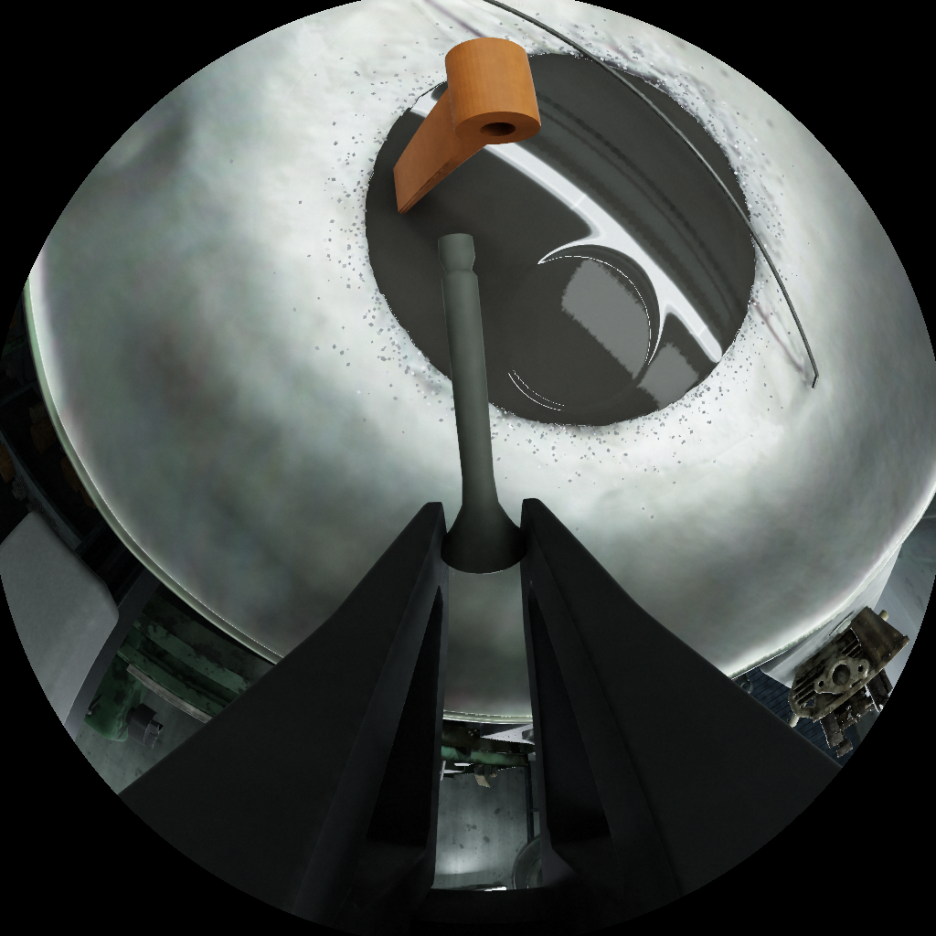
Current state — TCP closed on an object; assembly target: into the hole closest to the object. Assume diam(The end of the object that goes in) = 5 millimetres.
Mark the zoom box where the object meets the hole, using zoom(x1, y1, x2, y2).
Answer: zoom(210, 40, 650, 480)
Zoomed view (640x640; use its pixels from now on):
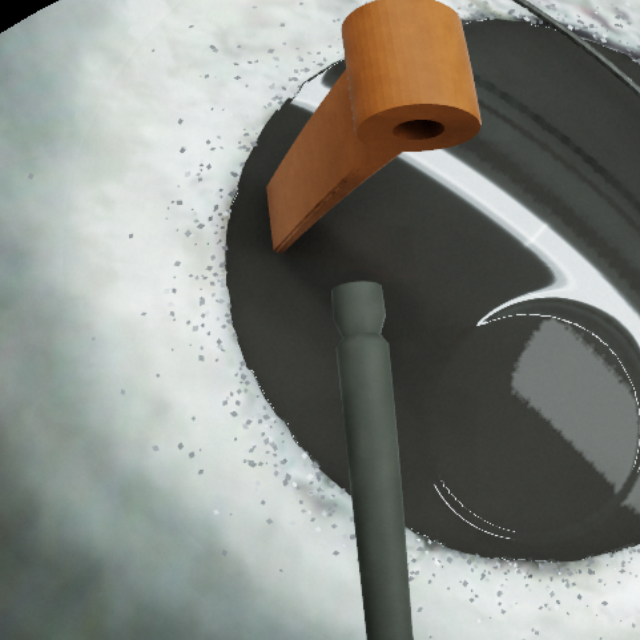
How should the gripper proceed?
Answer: Swing the object's back end 9° away from the viewer, pivoting on its leading end. Shift the object 8 mm to the right and 10 mm away from the viewer. Then push it straight in.
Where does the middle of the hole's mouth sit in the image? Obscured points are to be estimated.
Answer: [418, 130]
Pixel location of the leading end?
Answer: [356, 288]
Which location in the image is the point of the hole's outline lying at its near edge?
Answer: [419, 119]
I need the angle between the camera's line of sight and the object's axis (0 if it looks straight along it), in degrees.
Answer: 73
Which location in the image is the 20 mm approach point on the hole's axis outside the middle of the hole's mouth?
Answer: [436, 276]
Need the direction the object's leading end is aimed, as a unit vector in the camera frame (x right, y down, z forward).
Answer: [-0.09, -0.92, -0.38]
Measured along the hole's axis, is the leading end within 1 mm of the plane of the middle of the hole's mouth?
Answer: No
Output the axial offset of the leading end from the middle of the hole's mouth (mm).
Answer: 22
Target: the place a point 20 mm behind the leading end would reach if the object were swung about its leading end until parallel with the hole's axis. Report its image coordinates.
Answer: [377, 481]
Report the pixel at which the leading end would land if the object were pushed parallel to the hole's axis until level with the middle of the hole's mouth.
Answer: [334, 100]
